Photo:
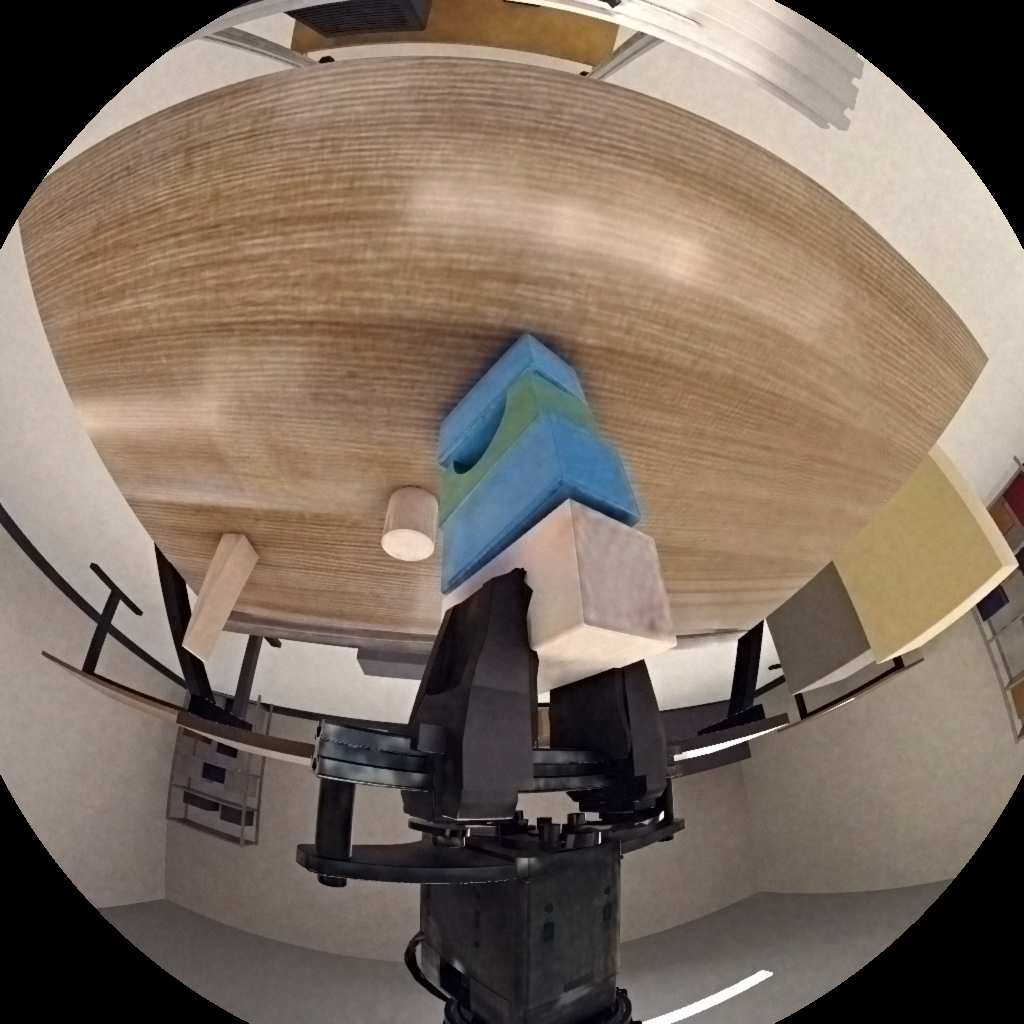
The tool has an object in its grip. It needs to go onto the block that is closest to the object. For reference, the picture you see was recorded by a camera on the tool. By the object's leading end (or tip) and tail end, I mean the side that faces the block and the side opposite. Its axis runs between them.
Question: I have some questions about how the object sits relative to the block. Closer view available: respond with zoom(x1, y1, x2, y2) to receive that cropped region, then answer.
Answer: zoom(400, 370, 770, 740)
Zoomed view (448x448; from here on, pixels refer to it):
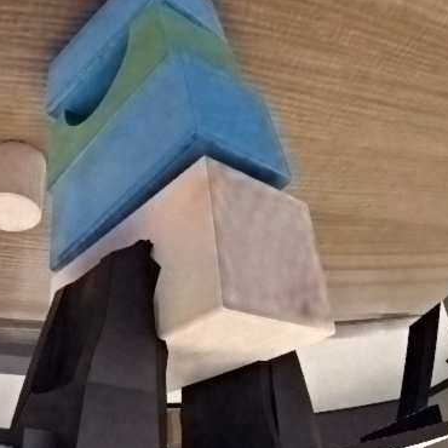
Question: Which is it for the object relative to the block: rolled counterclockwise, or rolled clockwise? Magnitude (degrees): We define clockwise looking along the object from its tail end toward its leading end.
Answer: Clockwise, 0.4°
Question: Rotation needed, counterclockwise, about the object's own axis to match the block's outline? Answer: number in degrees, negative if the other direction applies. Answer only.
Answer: +0.4
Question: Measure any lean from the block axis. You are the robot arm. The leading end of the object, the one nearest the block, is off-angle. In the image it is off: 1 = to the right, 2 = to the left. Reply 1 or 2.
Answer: 1
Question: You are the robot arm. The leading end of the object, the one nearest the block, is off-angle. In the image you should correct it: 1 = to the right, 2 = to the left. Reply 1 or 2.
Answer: 2
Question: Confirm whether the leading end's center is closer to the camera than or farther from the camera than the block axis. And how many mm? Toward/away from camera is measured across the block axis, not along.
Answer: Closer, 1.6 mm
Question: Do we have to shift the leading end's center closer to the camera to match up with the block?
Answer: No
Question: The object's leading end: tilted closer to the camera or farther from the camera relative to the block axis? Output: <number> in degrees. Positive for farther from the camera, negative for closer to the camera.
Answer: -2.4
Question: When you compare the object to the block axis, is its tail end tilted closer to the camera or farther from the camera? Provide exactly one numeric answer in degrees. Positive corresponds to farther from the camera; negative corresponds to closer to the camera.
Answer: +2.4
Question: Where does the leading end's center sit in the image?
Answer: (166, 245)
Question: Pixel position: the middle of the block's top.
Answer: (160, 233)
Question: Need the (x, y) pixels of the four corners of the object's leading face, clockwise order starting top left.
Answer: (51, 276), (206, 151), (307, 203), (142, 301)
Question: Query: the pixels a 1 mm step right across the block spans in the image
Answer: 4.2
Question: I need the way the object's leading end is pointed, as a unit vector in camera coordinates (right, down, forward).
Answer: [-0.01, -0.78, 0.62]
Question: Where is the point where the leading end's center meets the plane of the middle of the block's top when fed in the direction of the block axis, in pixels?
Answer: (165, 229)
